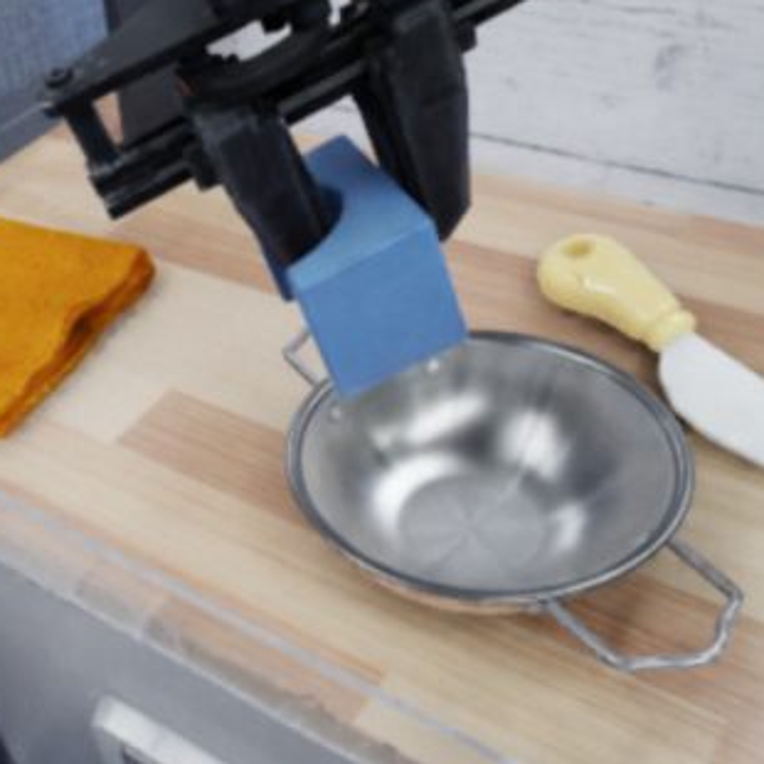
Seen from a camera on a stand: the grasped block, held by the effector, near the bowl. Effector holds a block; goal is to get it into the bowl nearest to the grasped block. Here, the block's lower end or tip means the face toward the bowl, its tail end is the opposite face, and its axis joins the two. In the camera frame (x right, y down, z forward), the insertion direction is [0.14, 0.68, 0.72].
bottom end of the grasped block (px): (364, 313)
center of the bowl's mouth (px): (480, 449)
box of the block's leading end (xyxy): [277, 235, 472, 405]
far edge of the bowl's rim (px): (480, 338)
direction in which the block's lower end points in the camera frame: [0.44, 0.68, 0.59]
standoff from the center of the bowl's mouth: 37 mm
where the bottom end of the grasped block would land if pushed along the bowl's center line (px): (364, 429)
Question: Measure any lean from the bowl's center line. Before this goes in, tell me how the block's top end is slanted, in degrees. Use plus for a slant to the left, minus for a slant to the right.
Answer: +18°
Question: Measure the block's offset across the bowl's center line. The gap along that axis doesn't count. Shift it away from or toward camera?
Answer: Toward
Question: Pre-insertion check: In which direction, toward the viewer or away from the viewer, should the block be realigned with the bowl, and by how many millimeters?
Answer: Toward the viewer, 6 mm
